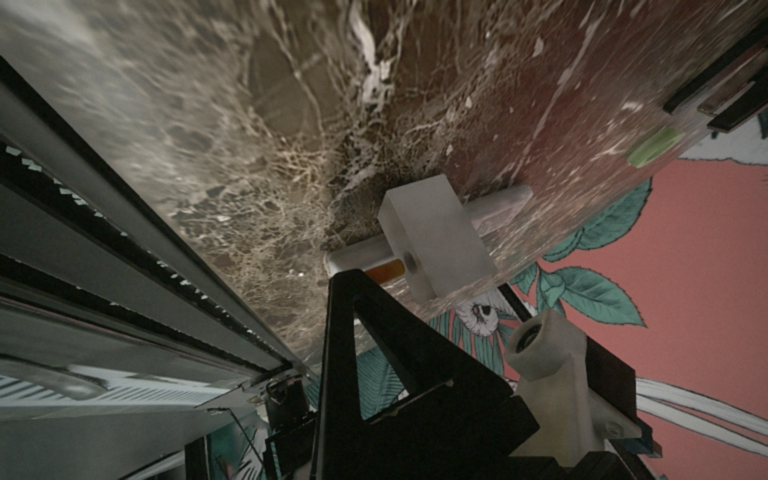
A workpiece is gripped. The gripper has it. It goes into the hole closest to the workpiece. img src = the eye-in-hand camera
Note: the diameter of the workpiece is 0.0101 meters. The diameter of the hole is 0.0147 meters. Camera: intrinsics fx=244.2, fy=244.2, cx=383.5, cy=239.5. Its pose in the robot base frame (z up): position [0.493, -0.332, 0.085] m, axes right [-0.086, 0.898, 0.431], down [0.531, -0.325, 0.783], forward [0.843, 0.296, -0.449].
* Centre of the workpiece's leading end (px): [401, 266]
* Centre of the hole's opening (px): [410, 262]
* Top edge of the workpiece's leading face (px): [398, 258]
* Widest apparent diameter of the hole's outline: 27 px
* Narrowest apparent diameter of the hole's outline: 10 px
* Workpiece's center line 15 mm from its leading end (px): [380, 274]
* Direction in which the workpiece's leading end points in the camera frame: [0.81, -0.26, 0.52]
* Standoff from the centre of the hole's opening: 1.7 mm
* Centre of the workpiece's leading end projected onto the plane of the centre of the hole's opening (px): [404, 265]
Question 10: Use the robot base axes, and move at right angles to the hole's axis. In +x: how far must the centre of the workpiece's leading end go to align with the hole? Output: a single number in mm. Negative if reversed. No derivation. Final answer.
-9.6
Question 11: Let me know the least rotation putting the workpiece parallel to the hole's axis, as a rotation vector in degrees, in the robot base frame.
[5, 0, 13]
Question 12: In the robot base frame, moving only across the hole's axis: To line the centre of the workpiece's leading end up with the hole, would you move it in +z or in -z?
+z
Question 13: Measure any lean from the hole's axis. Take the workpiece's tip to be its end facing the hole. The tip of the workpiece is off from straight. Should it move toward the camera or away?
toward
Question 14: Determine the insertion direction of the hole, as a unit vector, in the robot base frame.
[0.00, 1.00, 0.00]
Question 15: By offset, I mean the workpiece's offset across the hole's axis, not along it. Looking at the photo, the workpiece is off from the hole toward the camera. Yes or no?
No
